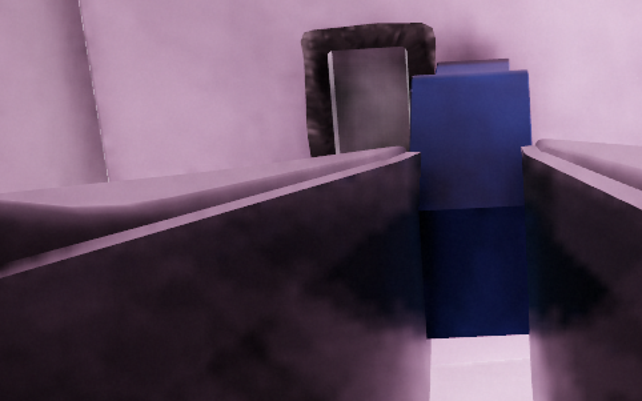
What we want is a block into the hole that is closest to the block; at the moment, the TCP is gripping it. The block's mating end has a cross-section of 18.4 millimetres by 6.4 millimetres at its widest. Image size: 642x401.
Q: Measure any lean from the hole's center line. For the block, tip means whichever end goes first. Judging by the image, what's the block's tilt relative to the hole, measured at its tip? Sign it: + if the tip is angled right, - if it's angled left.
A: 5°
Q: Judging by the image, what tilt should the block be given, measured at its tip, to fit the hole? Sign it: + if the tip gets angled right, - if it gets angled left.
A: -5°
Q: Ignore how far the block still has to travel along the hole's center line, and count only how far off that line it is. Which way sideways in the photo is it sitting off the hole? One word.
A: right
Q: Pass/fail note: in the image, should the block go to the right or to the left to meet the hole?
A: To the left
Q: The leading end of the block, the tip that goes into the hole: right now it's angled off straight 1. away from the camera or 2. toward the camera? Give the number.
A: 1
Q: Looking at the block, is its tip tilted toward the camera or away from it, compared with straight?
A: away
